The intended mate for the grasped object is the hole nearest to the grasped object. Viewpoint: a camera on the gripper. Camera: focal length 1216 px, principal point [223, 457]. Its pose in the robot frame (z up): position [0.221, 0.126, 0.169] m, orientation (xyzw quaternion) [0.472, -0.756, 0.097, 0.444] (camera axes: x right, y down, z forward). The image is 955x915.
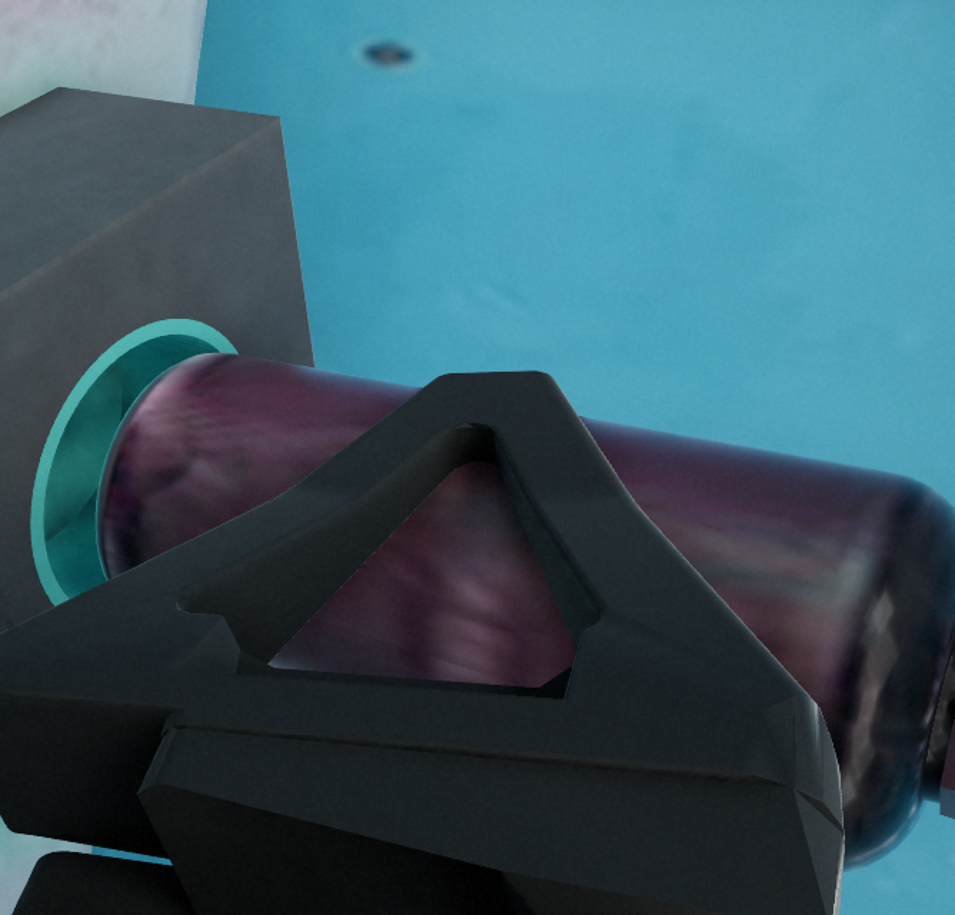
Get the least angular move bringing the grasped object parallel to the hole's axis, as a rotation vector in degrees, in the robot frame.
[-3, -4, 0]

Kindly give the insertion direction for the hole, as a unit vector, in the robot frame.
[0.00, 0.00, -1.00]

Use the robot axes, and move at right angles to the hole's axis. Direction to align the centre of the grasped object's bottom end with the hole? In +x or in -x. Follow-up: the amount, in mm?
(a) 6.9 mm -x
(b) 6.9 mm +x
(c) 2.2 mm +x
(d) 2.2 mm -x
c

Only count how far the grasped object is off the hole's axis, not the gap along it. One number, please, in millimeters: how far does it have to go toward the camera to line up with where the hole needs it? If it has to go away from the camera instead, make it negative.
+3.1 mm

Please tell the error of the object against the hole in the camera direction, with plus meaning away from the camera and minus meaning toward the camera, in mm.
+3.1 mm

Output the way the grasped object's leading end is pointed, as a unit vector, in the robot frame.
[-0.07, 0.05, -1.00]

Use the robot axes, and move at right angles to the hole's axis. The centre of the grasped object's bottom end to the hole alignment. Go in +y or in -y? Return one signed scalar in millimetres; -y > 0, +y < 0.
-2.2
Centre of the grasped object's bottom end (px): [182, 488]
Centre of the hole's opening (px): [154, 478]
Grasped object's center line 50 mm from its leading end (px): [472, 567]
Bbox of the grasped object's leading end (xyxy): [88, 356, 262, 617]
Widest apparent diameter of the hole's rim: 295 px
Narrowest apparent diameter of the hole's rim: 186 px
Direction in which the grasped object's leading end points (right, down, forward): [-0.78, -0.19, 0.59]
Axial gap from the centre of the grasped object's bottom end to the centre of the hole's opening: 3.4 mm
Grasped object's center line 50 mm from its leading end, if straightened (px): [464, 597]
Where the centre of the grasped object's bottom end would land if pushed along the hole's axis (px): [166, 482]
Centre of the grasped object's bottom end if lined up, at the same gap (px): [170, 485]
